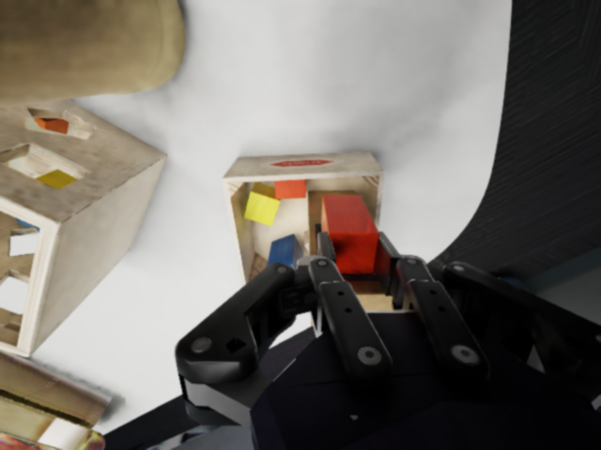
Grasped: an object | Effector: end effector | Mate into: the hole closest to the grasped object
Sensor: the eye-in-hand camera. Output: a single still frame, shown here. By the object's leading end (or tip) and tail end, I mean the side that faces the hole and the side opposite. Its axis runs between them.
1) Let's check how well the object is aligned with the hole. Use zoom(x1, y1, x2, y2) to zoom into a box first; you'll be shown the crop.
zoom(290, 190, 420, 320)
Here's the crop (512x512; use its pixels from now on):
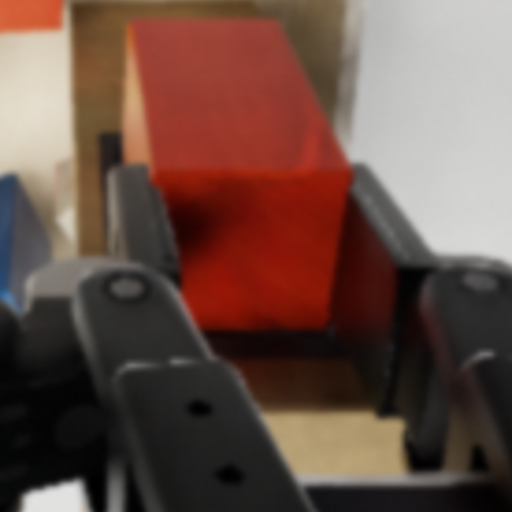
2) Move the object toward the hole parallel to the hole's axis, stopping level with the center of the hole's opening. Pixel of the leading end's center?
[212, 233]
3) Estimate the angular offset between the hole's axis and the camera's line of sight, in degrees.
56°
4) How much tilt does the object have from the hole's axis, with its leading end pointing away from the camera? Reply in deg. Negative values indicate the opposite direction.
-1
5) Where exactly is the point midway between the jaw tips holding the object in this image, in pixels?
[234, 217]
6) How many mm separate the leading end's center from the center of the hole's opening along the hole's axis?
0.7 mm
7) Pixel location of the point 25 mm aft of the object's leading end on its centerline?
[224, 103]
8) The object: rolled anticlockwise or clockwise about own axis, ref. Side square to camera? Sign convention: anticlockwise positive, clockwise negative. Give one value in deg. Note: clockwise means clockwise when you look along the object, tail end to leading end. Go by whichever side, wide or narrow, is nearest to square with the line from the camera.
10
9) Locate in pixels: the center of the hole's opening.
[208, 227]
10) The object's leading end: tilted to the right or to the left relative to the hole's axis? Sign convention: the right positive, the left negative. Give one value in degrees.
-1
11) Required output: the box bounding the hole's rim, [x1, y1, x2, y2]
[112, 142, 335, 338]
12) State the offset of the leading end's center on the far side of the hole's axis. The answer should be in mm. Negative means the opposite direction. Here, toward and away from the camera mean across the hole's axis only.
-1.8
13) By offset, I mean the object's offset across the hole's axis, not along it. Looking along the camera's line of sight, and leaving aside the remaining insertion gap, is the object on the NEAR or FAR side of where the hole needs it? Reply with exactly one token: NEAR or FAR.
NEAR
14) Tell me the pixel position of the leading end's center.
[212, 230]
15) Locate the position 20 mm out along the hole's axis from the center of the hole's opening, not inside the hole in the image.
[214, 129]
